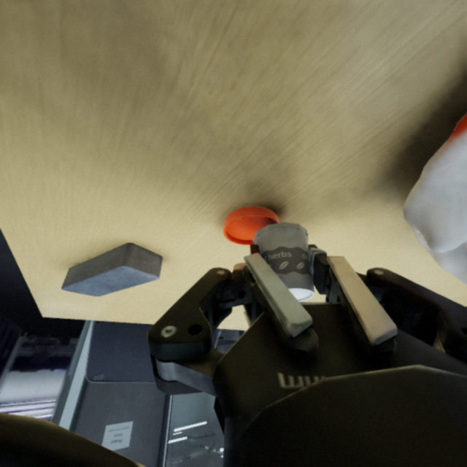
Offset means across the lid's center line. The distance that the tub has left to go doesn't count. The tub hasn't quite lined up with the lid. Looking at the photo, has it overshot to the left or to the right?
It has overshot to the right.
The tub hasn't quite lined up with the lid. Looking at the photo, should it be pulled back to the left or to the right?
It should be pulled back to the left.
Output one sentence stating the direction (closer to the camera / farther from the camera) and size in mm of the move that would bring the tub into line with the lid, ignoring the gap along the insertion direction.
Move it 5.5 mm farther from the camera.
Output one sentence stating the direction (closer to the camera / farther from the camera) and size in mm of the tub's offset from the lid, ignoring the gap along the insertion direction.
The tub is 5.5 mm closer to the camera.
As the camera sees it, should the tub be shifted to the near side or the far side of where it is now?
the far side
